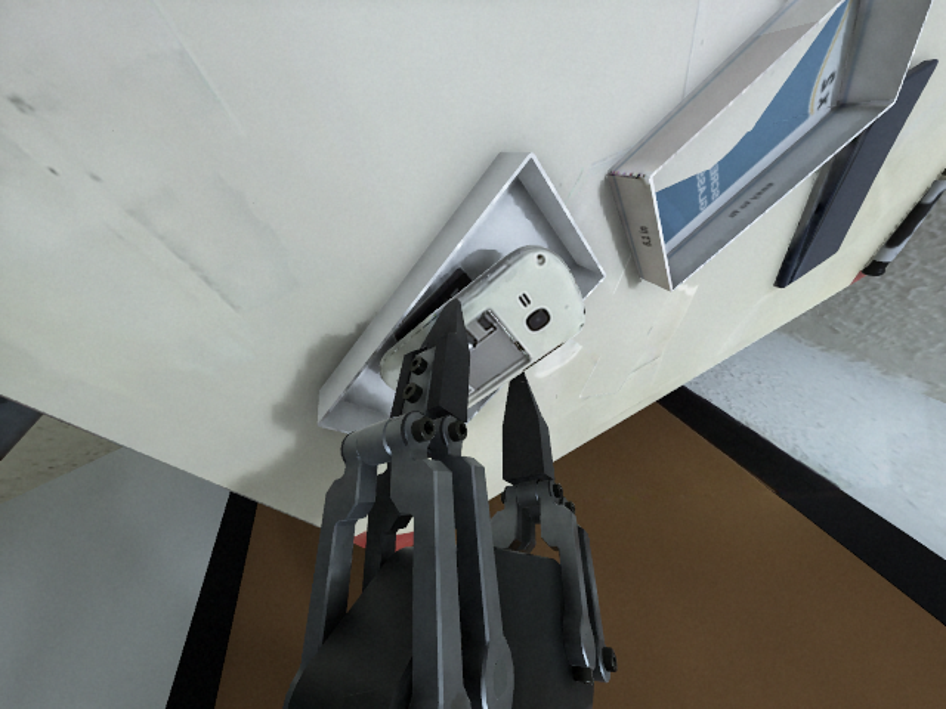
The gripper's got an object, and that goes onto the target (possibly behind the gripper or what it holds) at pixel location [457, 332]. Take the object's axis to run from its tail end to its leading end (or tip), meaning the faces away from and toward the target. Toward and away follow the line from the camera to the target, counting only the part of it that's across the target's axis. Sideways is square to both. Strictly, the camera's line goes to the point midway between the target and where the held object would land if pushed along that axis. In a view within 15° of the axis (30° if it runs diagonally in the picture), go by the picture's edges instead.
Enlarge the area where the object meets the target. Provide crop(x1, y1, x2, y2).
crop(330, 180, 610, 460)
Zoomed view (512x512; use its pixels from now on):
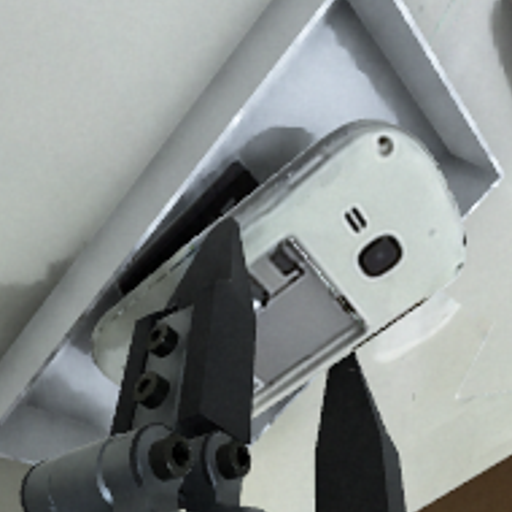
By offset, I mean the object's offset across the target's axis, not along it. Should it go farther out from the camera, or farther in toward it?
Farther out from the camera, 2.7 mm.
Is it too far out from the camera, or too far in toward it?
Too far in toward the camera, 2.7 mm.
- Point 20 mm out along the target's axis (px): [256, 313]
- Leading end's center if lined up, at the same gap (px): [253, 309]
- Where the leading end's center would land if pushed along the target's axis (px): [254, 255]
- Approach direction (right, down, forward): [-0.37, -0.55, 0.74]
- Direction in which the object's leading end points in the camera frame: [-0.25, -0.62, 0.75]
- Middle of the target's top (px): [233, 279]
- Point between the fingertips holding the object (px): [287, 290]
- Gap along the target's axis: 18.1 mm
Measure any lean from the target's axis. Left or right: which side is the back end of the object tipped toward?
Left
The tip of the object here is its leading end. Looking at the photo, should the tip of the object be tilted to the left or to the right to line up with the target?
To the left.
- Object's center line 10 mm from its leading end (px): [286, 304]
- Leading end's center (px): [276, 284]
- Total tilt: 8 degrees
